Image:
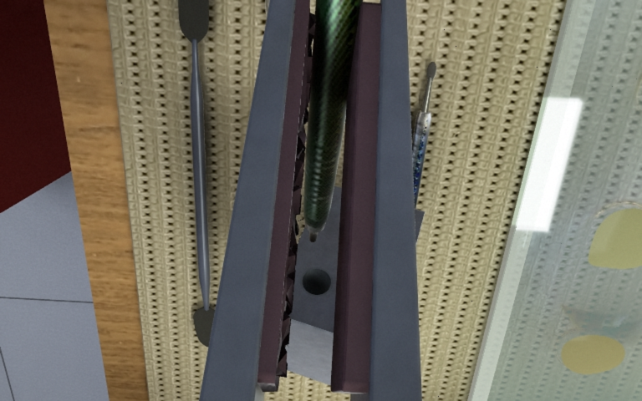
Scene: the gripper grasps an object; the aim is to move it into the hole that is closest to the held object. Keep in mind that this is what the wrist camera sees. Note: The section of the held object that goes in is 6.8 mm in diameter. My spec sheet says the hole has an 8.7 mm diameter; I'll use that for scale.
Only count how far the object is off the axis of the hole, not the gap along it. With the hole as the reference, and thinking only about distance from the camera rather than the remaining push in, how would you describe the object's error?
Closer to the camera than the target
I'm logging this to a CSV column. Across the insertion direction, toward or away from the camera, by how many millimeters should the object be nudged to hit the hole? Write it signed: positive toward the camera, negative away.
-1
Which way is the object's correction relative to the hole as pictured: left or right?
Right
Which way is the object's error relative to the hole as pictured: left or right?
Left
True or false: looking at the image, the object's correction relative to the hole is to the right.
True
